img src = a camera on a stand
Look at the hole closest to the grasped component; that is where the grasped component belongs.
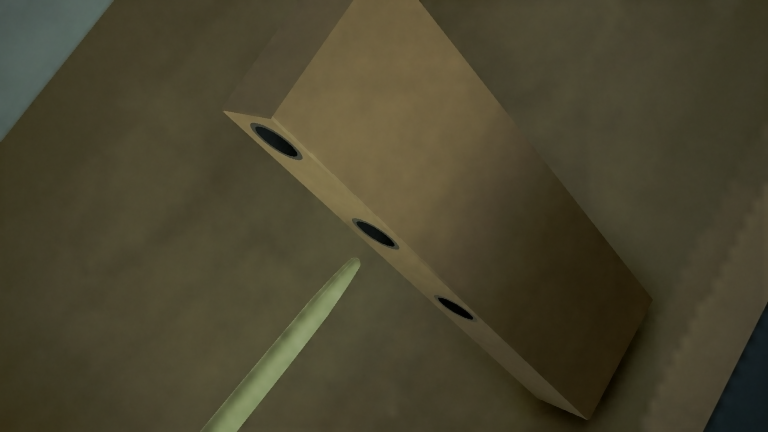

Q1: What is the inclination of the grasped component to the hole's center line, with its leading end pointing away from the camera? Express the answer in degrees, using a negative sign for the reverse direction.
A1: 17
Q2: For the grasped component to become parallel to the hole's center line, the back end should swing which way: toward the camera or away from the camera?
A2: away
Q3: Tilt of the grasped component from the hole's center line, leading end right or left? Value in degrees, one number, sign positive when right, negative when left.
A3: 6
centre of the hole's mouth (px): (375, 234)
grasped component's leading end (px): (357, 259)
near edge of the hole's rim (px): (378, 229)
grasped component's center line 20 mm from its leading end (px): (306, 322)
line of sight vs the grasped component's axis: 62°
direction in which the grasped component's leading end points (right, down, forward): [0.55, -0.66, 0.51]
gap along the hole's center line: 8.0 mm
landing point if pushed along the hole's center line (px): (375, 231)
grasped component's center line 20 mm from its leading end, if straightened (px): (310, 333)
